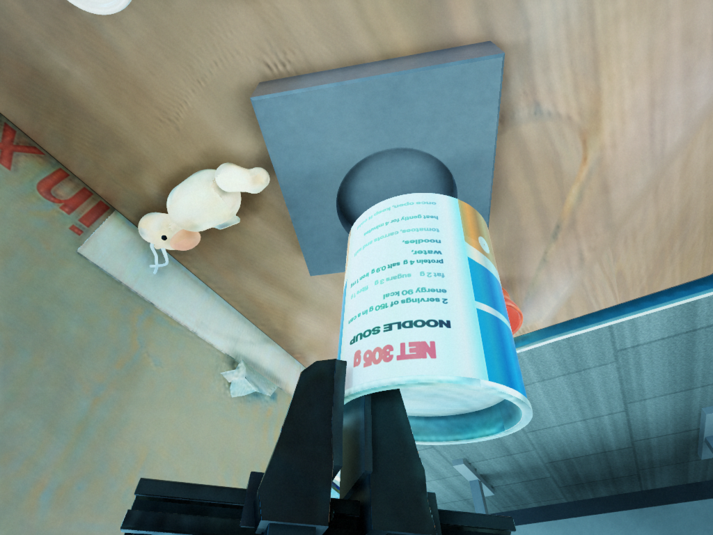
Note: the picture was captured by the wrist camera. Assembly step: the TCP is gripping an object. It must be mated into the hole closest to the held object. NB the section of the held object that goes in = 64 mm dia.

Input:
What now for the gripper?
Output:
Tilt the object's tail end 5° right and 9° towards the camera, pivoting on its leading end. Move the object 6.5 mm left. Then push it straight in.
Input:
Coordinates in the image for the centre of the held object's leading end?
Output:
(416, 245)
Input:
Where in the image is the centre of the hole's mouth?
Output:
(396, 205)
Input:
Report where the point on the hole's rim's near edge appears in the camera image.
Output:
(386, 149)
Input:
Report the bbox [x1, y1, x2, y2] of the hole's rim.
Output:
[336, 148, 457, 251]
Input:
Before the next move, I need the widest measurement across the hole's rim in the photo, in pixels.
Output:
122
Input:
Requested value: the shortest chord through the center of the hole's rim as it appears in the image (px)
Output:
102
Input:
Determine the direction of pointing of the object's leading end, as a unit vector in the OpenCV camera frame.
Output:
[0.05, -0.78, 0.62]
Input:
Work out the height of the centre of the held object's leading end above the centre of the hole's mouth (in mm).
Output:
36.2
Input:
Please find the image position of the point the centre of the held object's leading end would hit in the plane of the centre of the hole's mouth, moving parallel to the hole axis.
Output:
(408, 203)
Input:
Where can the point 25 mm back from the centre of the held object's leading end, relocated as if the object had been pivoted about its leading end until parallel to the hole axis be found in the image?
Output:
(424, 283)
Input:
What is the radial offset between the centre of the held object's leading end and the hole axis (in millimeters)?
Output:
6.5
